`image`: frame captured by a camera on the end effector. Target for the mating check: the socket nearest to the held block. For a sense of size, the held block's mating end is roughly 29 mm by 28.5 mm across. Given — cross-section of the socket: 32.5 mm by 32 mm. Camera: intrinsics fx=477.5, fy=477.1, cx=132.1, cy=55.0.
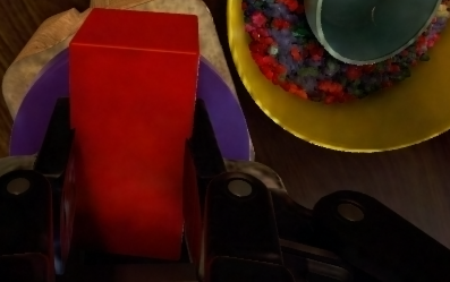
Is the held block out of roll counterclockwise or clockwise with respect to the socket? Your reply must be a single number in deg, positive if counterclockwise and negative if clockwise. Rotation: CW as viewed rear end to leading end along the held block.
-8
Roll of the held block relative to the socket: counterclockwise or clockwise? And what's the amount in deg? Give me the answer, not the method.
8 degrees clockwise
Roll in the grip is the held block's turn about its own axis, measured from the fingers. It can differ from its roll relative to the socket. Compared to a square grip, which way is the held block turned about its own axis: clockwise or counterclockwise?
clockwise
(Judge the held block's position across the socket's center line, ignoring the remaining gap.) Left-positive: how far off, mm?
2.0 mm
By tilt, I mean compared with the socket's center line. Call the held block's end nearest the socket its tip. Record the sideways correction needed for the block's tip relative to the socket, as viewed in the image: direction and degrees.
Right, 2°
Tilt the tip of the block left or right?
Right
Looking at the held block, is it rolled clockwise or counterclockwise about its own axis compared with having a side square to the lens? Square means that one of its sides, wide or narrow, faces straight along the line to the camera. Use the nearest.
clockwise
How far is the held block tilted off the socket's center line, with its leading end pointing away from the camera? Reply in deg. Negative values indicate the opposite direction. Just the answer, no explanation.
+7
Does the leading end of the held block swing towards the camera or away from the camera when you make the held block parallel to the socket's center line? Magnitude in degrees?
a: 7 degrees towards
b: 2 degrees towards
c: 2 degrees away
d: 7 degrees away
a
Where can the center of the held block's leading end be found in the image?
[131, 219]
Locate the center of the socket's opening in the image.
[138, 227]
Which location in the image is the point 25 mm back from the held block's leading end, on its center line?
[134, 146]
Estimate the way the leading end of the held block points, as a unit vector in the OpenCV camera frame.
[-0.04, 0.93, 0.37]
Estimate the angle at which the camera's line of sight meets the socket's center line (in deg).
56
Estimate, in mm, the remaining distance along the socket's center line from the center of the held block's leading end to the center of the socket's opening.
2.5 mm
